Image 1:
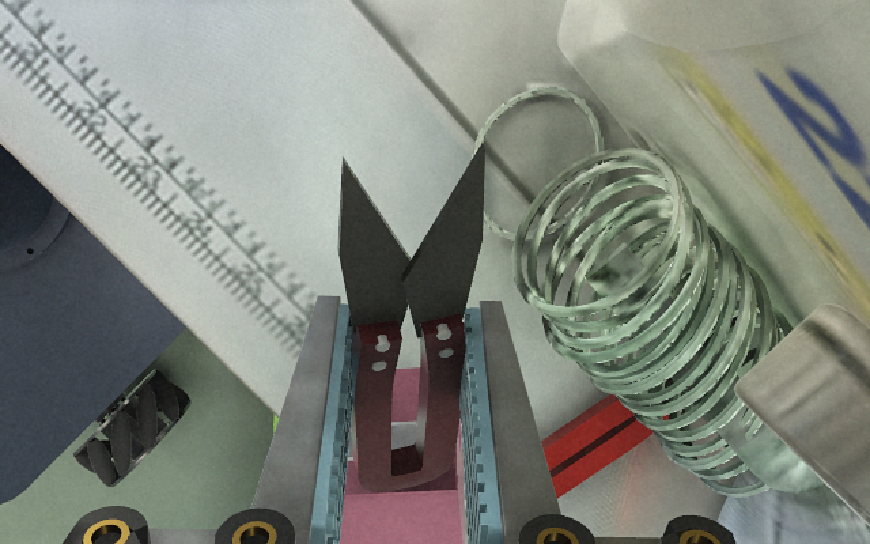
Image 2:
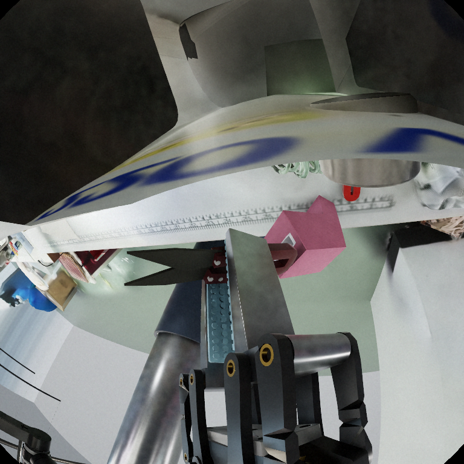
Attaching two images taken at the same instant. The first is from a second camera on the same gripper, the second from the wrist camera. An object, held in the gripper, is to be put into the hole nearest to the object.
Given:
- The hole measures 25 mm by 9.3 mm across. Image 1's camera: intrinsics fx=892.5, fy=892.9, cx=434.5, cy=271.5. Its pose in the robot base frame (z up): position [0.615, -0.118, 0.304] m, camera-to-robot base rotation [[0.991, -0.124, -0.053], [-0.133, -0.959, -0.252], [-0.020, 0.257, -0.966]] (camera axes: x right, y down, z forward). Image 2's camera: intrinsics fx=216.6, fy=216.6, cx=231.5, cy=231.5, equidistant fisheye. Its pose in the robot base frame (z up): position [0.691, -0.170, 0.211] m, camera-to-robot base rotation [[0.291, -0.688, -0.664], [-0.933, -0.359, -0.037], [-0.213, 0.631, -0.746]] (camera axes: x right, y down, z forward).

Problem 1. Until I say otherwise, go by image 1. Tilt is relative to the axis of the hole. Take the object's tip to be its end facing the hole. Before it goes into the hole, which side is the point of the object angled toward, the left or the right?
It's angled toward the left.

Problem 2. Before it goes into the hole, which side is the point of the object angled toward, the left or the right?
It's angled toward the left.

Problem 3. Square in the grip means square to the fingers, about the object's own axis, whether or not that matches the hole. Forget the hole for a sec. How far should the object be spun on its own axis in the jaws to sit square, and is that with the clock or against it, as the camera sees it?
14 degrees with the clock

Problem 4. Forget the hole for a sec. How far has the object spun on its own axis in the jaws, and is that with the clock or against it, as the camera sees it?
14 degrees against the clock

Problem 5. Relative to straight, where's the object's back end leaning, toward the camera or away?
It's leaning toward the camera.

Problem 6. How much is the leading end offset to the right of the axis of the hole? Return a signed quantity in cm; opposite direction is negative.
0.4

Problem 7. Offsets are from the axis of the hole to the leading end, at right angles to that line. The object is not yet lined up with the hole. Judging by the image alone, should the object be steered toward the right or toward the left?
Toward the left

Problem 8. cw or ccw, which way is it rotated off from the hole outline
ccw

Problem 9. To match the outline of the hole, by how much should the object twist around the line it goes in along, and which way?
Clockwise, 13°.

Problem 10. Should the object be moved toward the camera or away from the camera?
away from the camera

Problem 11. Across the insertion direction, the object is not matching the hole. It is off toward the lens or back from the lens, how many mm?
Toward the lens, 14 mm.
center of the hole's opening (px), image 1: (379, 440)
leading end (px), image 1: (402, 475)
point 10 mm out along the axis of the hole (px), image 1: (375, 419)
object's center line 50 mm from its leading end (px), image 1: (406, 369)
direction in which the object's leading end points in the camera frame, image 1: [-0.05, 0.62, 0.78]
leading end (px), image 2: (290, 258)
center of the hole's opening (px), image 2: (282, 249)
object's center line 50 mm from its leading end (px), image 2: (236, 264)
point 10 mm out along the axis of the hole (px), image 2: (273, 250)
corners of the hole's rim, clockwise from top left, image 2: (288, 235), (293, 244), (277, 263), (273, 254)
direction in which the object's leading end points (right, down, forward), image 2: [0.81, 0.02, 0.58]
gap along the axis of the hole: 0.4 cm
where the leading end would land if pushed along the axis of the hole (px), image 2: (294, 258)
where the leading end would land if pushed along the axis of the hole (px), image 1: (404, 483)

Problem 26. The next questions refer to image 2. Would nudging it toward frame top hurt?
No

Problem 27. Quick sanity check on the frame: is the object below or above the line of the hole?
Below
